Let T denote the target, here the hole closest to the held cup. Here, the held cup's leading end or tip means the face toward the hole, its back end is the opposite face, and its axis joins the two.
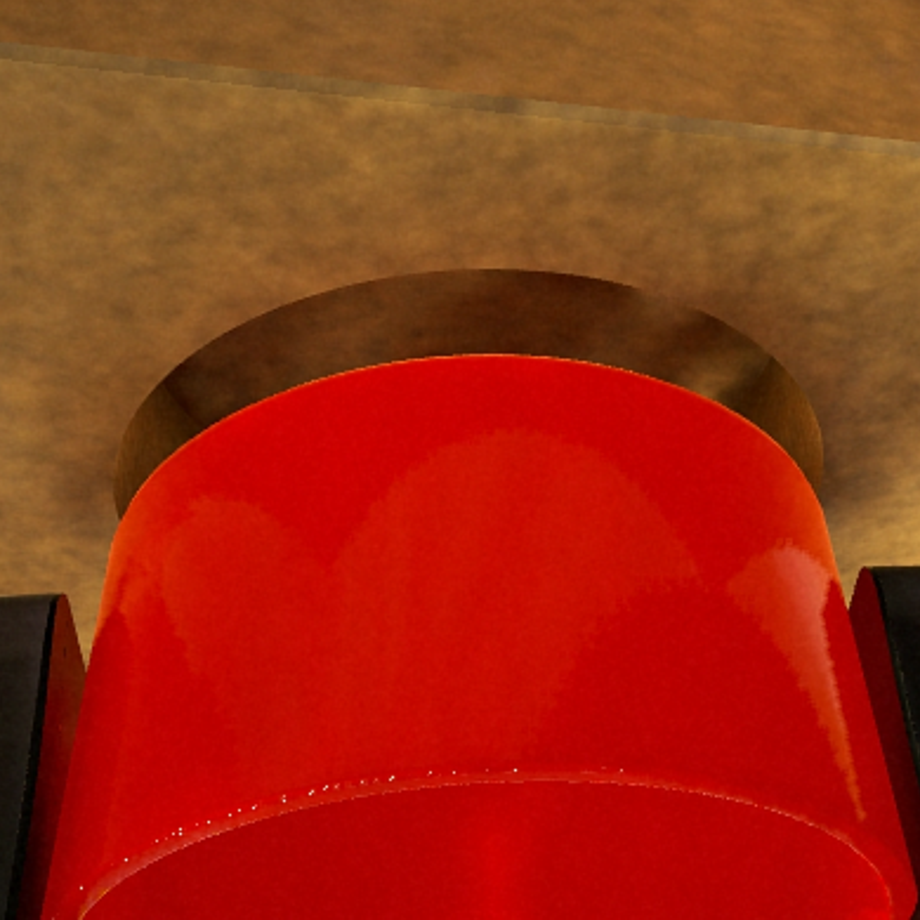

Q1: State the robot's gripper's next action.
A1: It's lined up and straight, so push it straight in.
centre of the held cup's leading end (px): [474, 563]
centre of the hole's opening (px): [475, 501]
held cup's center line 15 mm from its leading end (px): [479, 727]
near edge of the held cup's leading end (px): [466, 342]
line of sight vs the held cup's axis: 58 degrees
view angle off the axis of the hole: 56 degrees
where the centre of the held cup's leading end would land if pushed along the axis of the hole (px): [472, 500]
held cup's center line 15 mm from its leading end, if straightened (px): [479, 728]
